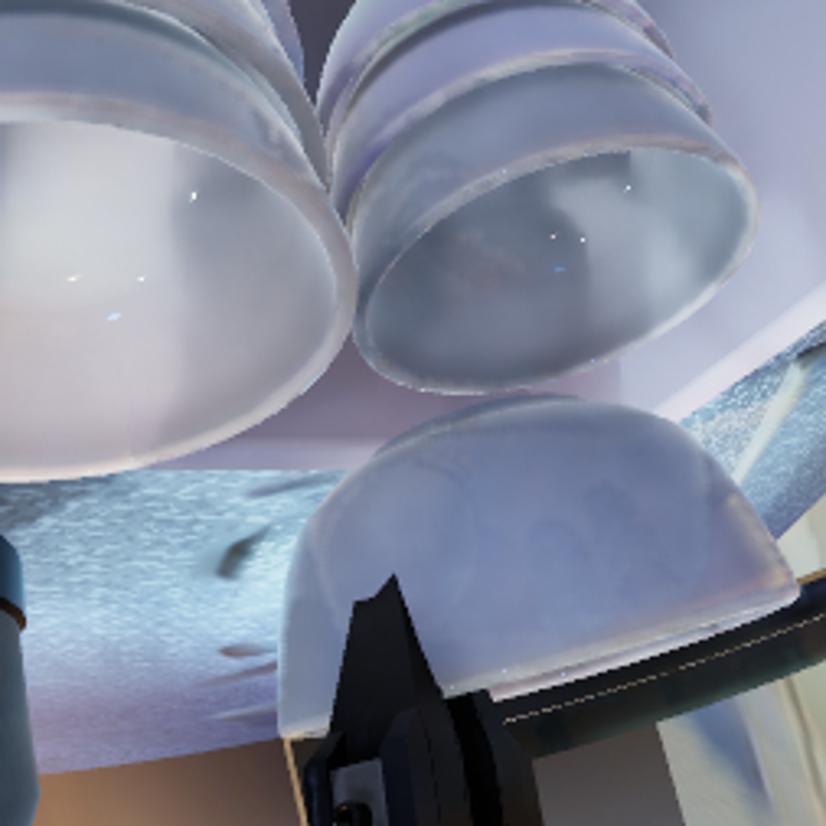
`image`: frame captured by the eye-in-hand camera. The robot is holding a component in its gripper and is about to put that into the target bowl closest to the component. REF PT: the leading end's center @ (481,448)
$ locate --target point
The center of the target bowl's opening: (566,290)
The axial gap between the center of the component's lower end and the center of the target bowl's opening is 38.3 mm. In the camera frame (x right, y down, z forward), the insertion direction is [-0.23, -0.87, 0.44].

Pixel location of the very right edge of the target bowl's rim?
(750,227)

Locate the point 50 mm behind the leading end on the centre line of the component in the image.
(539,660)

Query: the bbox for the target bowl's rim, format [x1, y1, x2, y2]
[367, 150, 749, 388]

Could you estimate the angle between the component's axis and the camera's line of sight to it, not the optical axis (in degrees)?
71°

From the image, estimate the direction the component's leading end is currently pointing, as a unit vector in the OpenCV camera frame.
[-0.22, -0.88, 0.42]

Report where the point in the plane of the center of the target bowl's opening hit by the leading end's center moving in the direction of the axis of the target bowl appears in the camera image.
(440,309)

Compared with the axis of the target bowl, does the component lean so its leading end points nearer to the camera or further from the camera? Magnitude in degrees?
nearer, 1°

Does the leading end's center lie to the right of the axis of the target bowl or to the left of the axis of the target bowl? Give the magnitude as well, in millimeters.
left, 32.0 mm

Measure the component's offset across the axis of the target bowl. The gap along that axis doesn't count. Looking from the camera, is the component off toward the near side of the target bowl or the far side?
Near side

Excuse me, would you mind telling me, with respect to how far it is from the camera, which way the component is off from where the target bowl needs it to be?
Too near the camera
